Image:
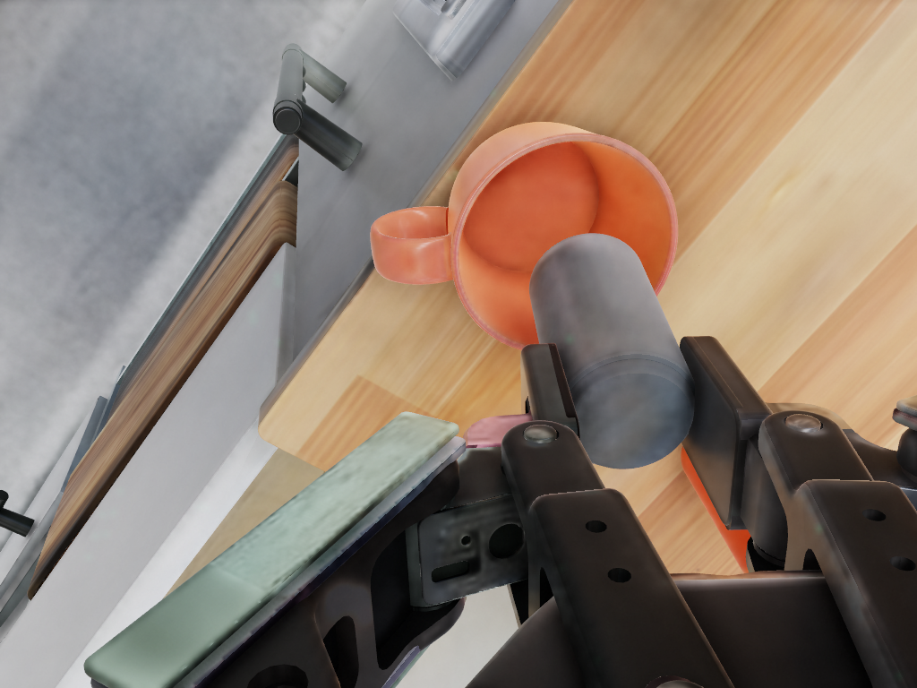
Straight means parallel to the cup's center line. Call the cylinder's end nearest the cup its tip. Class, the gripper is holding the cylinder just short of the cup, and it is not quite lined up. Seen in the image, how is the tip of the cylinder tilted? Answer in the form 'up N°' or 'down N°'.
up 5.1°

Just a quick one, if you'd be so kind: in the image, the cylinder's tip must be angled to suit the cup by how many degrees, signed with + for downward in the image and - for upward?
+5.1°

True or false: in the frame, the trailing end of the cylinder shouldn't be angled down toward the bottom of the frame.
True

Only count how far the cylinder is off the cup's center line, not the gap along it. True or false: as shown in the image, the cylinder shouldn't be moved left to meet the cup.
False

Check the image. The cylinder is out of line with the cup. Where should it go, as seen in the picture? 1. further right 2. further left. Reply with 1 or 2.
2

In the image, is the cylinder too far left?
No

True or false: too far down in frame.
True

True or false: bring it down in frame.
False

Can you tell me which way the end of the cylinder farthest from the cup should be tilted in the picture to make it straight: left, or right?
Right
